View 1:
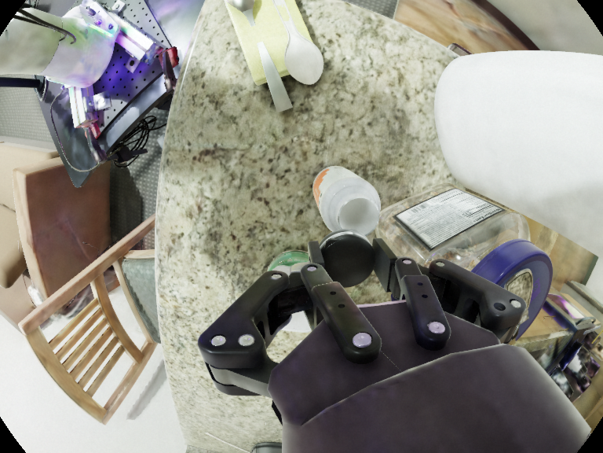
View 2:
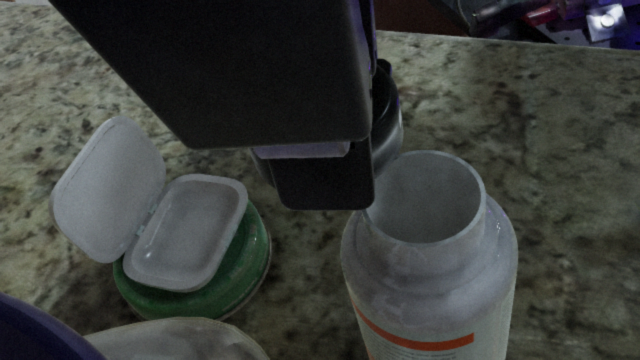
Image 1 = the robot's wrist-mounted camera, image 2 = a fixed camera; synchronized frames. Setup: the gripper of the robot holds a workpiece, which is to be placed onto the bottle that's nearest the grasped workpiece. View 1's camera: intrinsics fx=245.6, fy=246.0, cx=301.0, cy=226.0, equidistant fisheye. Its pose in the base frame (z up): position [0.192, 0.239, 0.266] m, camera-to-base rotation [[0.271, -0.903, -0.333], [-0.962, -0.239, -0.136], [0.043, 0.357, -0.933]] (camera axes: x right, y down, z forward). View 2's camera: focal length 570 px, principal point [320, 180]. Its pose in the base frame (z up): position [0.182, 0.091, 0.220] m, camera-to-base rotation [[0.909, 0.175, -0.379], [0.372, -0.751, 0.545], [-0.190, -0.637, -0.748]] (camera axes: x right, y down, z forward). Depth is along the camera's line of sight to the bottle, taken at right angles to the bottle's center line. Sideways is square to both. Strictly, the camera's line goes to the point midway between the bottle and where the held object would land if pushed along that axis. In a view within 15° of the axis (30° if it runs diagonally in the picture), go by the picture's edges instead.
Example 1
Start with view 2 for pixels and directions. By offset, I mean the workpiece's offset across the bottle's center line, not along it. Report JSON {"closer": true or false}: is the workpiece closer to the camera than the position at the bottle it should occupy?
{"closer": false}

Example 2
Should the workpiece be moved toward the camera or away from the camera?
toward the camera

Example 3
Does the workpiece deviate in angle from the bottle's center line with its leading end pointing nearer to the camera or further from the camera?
nearer

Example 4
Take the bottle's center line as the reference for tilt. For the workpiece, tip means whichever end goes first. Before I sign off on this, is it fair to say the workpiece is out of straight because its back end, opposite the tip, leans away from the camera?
Yes
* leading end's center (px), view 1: [344, 254]
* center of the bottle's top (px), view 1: [359, 217]
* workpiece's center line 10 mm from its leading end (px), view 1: [346, 261]
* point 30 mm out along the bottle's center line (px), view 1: [371, 233]
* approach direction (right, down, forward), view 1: [-0.04, -0.36, 0.93]
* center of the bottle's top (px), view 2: [421, 195]
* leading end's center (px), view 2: [327, 141]
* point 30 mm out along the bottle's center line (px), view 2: [413, 109]
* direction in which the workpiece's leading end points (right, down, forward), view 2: [0.20, 0.66, 0.72]
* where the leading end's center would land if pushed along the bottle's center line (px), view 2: [333, 165]
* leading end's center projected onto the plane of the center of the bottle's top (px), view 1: [341, 248]
